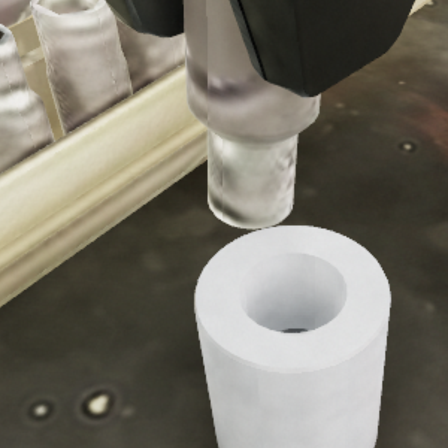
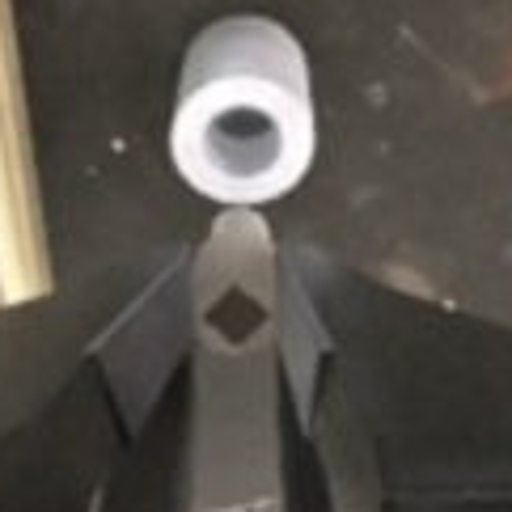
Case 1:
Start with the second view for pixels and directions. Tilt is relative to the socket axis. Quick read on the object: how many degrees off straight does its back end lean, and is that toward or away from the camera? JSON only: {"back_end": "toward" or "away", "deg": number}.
{"back_end": "toward", "deg": 7}
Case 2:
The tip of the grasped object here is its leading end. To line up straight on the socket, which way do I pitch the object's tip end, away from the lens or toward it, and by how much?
Toward the lens, 7°
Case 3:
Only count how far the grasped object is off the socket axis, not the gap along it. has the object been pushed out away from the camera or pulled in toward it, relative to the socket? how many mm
pushed out away from the camera, 6.0 mm
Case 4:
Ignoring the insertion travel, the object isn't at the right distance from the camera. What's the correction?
Bring it closer to the camera.
